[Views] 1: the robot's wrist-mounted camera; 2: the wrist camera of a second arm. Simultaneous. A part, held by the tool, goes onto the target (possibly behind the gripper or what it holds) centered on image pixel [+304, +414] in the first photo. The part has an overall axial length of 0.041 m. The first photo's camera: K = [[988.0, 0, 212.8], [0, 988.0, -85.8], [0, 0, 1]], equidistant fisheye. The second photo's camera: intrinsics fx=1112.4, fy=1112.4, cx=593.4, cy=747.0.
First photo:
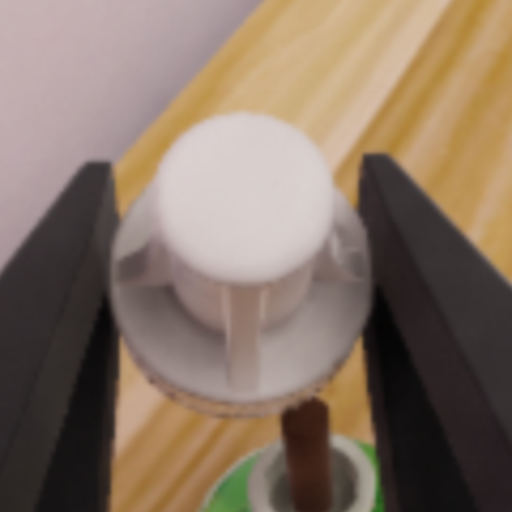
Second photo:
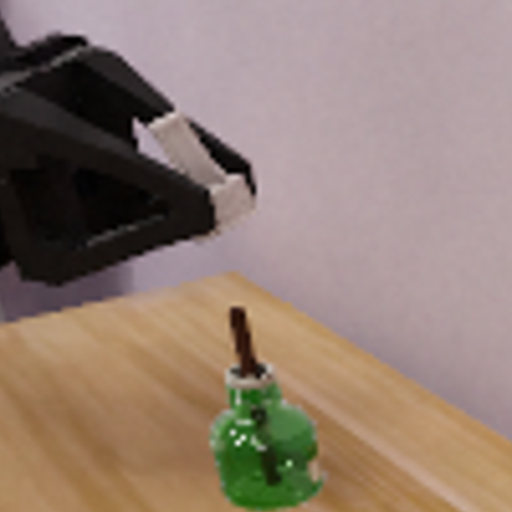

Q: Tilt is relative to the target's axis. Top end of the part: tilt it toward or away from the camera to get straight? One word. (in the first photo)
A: away
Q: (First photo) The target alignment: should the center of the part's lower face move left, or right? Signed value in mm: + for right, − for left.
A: 6
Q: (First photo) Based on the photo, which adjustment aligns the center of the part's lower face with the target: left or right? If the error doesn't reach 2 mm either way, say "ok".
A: Right
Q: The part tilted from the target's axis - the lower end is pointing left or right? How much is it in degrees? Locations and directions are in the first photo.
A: Left, 3°
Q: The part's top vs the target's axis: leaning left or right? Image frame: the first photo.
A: Right
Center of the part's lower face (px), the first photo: [240, 298]
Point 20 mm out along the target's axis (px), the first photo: [297, 344]
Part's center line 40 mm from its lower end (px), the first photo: [243, 196]
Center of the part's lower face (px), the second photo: [228, 225]
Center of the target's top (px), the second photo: [236, 309]
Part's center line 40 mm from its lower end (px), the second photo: [166, 121]
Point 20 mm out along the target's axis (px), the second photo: [225, 259]
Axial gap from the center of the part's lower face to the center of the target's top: 31 mm
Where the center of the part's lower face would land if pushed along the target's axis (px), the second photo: [244, 304]
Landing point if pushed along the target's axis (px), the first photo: [260, 416]
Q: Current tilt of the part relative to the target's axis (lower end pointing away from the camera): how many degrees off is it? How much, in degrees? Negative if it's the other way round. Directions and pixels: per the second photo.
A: -9
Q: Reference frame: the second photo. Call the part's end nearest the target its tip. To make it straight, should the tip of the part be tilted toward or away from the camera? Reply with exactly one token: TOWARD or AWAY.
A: AWAY
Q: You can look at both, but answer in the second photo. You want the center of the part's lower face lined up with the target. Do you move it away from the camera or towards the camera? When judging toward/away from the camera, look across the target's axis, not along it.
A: Towards
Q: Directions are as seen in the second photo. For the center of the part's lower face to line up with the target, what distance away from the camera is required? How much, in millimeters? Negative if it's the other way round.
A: -5
